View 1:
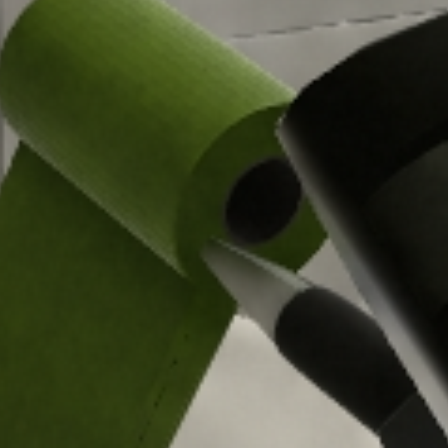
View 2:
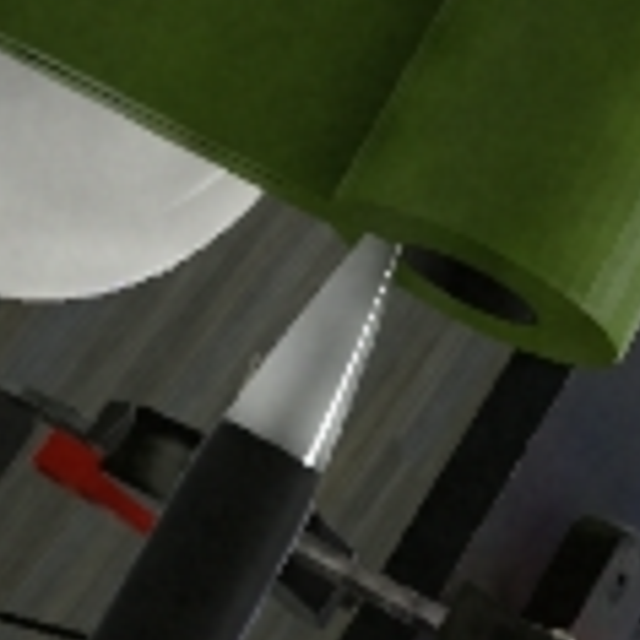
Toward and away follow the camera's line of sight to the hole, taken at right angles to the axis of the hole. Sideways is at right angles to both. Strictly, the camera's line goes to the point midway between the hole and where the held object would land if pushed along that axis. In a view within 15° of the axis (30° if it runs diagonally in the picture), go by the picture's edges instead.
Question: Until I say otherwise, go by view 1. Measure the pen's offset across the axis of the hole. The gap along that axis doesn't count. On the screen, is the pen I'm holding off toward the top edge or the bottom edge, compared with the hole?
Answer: bottom

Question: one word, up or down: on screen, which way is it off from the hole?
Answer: down

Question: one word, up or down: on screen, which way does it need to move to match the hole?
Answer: up

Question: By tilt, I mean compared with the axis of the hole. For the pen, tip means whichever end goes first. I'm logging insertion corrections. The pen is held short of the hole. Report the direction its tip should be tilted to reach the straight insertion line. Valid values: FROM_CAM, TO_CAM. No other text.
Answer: FROM_CAM

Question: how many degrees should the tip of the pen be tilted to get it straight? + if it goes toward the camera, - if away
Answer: -4°

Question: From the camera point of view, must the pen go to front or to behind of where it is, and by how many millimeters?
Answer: To behind, 4.0 mm
